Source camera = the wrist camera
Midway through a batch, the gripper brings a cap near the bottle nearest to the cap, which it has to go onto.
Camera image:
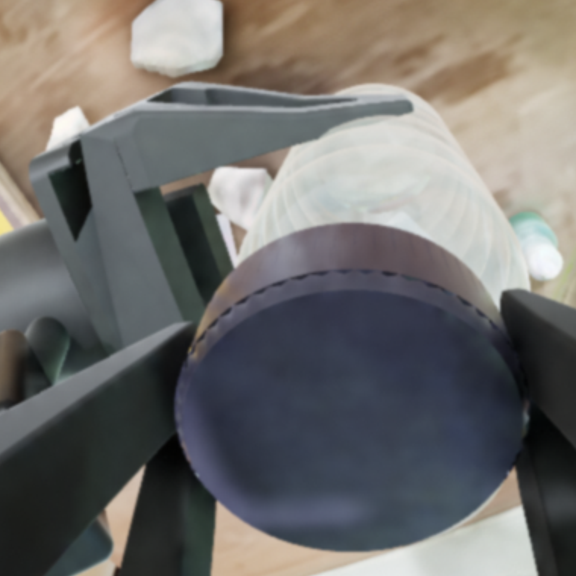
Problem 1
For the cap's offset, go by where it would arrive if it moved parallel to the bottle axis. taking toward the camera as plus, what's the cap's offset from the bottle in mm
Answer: +19.2 mm
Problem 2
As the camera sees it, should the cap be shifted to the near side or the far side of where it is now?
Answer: the far side
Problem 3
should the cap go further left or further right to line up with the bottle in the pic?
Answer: further right
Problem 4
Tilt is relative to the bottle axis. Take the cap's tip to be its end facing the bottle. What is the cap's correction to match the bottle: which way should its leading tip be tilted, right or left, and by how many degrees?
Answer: Right, 2 degrees
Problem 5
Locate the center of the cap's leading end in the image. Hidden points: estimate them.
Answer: [352, 370]
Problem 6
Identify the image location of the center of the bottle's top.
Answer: [387, 466]
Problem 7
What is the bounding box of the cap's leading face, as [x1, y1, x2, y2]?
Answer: [198, 221, 505, 482]
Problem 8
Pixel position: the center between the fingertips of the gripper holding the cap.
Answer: [352, 348]
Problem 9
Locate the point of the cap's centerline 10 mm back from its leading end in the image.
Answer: [352, 421]
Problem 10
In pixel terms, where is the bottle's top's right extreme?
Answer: [510, 464]
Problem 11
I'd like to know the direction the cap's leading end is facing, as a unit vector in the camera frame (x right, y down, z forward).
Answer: [-0.02, -0.49, 0.87]
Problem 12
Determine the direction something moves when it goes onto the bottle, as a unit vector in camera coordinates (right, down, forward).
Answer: [0.01, -0.50, 0.87]
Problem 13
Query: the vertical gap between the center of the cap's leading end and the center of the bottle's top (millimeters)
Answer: 3.0 mm
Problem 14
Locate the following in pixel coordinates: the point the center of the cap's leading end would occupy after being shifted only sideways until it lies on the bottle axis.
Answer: [388, 481]
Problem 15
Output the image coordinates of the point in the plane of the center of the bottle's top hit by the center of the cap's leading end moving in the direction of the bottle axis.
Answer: [352, 357]
